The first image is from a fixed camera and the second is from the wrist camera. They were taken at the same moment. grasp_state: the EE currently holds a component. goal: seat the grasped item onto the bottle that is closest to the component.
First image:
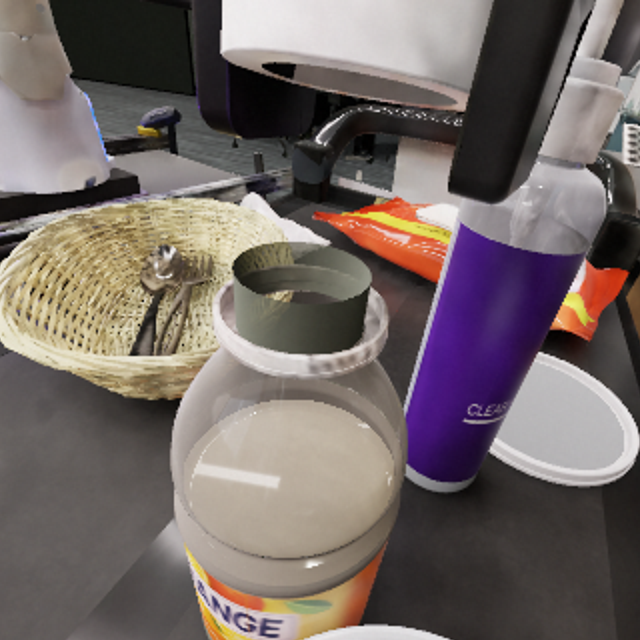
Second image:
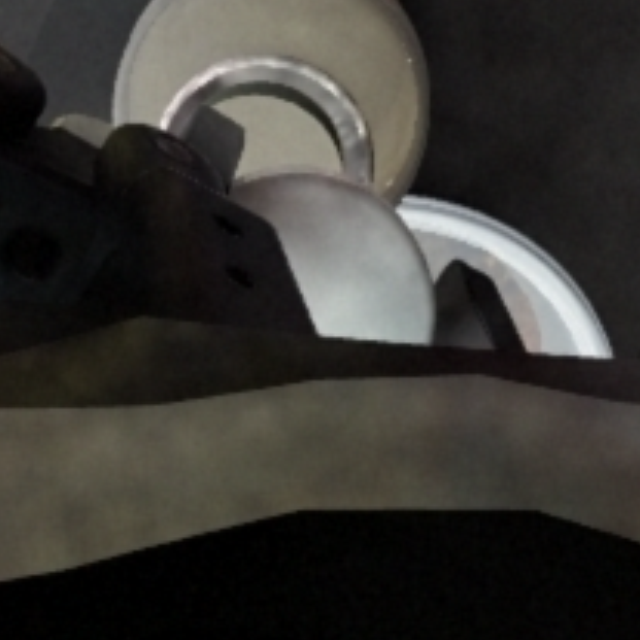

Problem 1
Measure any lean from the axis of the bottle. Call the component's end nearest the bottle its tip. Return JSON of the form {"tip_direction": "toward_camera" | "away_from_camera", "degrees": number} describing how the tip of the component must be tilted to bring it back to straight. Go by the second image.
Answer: {"tip_direction": "toward_camera", "degrees": 9}

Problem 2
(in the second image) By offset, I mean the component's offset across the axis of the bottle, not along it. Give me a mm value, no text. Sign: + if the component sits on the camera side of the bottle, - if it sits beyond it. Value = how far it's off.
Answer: -7

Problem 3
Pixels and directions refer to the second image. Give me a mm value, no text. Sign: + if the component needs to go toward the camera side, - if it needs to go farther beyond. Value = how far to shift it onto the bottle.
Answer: 7

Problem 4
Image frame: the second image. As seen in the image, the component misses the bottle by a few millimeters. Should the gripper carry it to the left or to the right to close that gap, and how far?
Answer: To the left, 7 mm

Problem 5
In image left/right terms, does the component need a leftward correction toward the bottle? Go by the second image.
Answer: Yes
